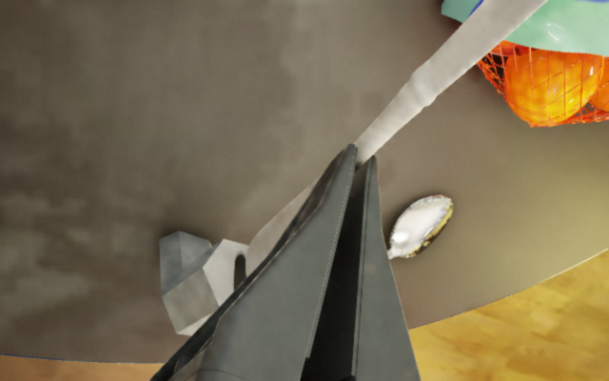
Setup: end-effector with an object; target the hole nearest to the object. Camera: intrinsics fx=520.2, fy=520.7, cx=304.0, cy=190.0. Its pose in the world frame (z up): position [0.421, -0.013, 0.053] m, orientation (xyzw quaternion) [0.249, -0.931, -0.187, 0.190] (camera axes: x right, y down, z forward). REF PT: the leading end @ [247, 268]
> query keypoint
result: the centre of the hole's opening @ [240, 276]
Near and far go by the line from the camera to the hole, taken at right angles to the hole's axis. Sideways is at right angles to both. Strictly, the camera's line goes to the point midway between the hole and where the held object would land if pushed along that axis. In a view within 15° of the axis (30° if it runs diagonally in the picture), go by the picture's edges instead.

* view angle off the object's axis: 36 degrees
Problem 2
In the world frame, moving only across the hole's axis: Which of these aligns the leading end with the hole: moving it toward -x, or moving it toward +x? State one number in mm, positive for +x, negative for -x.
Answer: -4.1
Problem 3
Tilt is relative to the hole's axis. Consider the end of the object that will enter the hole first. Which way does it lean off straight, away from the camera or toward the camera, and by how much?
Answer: Away from the camera, 2°
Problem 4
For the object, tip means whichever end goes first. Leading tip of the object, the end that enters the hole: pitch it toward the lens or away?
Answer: Toward the lens
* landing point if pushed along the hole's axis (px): [231, 278]
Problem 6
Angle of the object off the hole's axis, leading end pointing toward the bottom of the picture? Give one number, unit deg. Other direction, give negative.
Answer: 8
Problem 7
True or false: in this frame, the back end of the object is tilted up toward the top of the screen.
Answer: True
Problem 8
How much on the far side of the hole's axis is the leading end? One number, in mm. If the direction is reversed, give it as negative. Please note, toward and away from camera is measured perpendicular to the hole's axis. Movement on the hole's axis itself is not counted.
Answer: -4.7
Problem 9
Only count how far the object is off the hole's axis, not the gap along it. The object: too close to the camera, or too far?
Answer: Too close
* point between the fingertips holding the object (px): [354, 160]
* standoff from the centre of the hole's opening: 14.0 mm
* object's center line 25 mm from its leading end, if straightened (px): [280, 247]
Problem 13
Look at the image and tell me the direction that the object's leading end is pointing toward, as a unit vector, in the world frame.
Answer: [-0.12, 0.87, -0.48]
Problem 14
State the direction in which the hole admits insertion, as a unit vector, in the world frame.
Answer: [0.00, 0.84, -0.55]
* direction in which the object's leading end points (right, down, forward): [-0.49, 0.54, 0.69]
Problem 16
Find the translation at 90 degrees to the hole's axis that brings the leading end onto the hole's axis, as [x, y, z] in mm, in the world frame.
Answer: [-4.1, -1.5, -2.2]
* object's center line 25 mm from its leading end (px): [274, 240]
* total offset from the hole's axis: 4.8 mm
